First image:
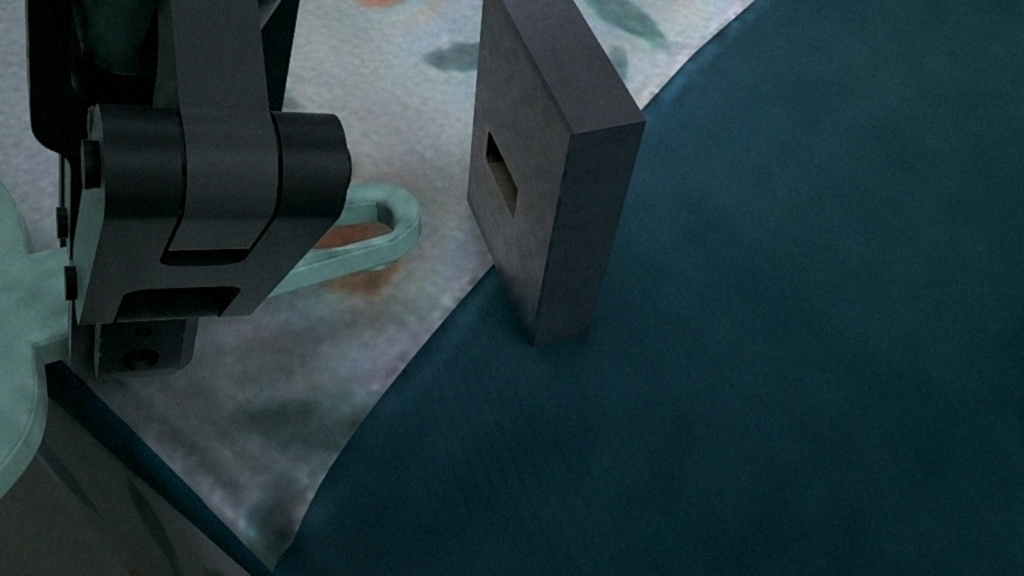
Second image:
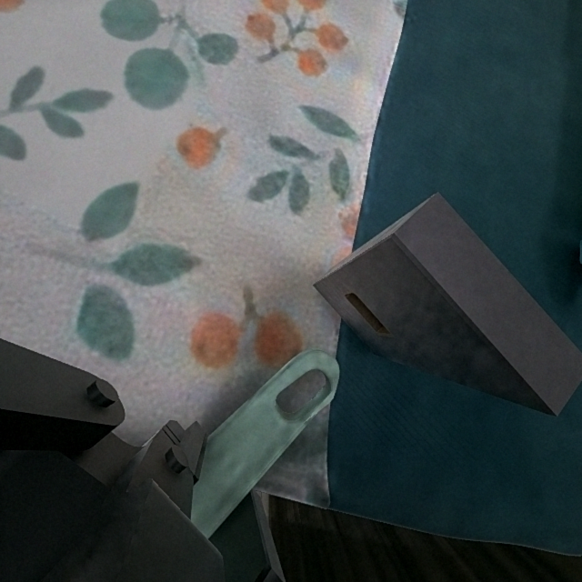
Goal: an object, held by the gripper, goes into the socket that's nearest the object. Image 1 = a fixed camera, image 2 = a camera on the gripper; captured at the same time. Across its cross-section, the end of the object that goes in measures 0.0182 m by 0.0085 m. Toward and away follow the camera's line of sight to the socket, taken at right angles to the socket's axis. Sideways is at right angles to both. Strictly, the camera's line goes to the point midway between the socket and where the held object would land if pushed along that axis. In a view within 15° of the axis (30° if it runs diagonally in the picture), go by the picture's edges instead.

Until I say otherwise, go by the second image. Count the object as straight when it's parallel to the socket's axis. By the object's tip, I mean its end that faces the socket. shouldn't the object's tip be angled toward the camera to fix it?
no

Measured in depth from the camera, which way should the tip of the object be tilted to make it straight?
Away from the camera

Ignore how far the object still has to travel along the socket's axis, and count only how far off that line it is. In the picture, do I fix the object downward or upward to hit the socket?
Fix it upward in the picture.

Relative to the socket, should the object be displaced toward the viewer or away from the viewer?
Toward the viewer

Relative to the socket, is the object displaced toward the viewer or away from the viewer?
Away from the viewer
